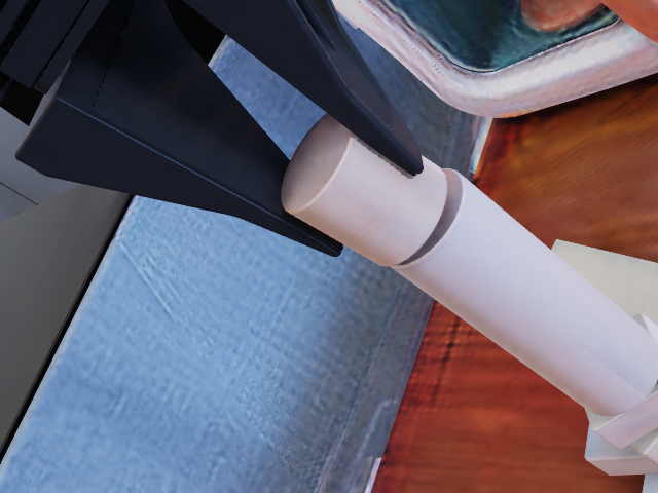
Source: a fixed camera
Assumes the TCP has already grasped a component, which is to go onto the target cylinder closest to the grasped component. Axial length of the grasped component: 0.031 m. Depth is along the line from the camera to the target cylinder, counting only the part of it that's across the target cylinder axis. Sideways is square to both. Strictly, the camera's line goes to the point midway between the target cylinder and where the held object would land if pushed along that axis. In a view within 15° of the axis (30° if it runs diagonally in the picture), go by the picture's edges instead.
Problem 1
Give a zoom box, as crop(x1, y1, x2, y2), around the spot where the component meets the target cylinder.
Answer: crop(260, 60, 510, 310)
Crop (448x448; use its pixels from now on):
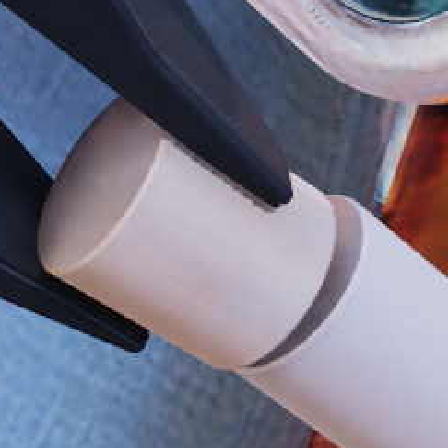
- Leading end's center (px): [267, 280]
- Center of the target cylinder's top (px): [285, 279]
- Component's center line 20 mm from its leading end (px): [158, 214]
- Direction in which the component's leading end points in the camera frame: [0.79, 0.44, 0.43]
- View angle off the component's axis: 61°
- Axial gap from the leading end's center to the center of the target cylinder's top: 2.9 mm
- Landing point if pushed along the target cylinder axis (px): [281, 290]
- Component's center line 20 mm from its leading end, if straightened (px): [167, 205]
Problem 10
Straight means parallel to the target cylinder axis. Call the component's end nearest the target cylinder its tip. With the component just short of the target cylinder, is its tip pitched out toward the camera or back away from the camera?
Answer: Out toward the camera
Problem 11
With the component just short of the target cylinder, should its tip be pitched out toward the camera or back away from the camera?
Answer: Back away from the camera
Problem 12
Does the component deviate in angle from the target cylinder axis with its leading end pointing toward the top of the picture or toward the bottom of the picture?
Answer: Up
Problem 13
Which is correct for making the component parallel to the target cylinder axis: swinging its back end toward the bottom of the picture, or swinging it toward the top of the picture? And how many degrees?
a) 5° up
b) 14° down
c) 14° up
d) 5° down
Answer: a
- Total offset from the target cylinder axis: 1.9 mm
